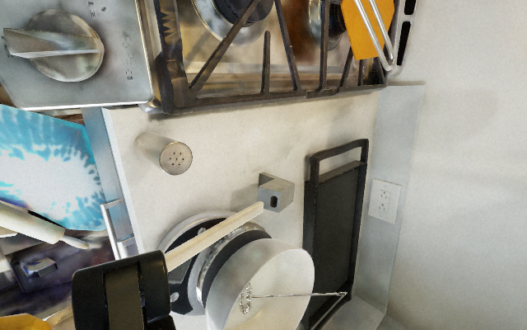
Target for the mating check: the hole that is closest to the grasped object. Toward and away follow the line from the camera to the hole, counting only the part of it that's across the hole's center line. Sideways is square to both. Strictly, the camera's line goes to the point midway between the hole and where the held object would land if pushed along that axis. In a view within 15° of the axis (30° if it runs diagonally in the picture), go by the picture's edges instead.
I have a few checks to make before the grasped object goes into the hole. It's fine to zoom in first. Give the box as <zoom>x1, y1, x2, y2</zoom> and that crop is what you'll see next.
<zoom>210, 160, 310, 260</zoom>
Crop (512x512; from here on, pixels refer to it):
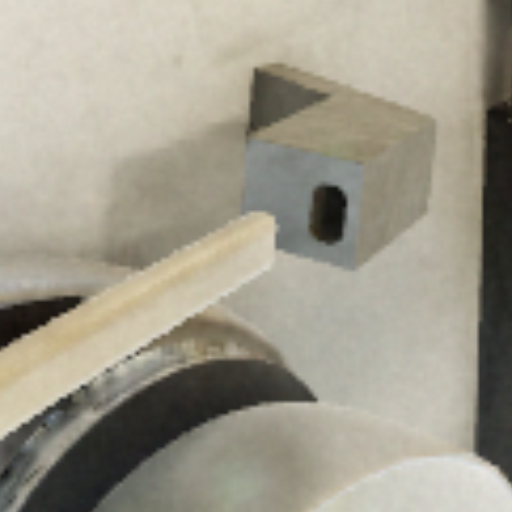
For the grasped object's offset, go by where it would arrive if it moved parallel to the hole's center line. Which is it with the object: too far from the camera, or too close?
Too far from the camera, 6 mm.
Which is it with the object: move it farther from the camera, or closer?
Move it closer to the camera, 6 mm.
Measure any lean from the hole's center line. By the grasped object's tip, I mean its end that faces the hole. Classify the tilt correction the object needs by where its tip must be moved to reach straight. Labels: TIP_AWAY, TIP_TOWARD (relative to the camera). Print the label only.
TIP_AWAY
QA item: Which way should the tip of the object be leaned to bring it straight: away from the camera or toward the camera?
The tip should be leaned 7° away from the camera.
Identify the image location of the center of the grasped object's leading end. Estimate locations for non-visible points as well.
(266, 236)
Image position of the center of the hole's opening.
(327, 214)
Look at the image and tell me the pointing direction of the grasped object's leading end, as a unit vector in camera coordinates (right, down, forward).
[0.56, -0.18, 0.81]
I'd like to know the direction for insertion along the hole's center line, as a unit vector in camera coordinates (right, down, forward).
[0.45, -0.14, 0.88]
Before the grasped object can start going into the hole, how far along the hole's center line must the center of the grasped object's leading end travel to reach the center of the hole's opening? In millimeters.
21 mm
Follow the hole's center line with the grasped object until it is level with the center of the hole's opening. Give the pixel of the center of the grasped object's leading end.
(303, 213)
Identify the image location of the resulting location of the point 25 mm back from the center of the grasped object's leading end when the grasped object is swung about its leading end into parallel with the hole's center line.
(217, 267)
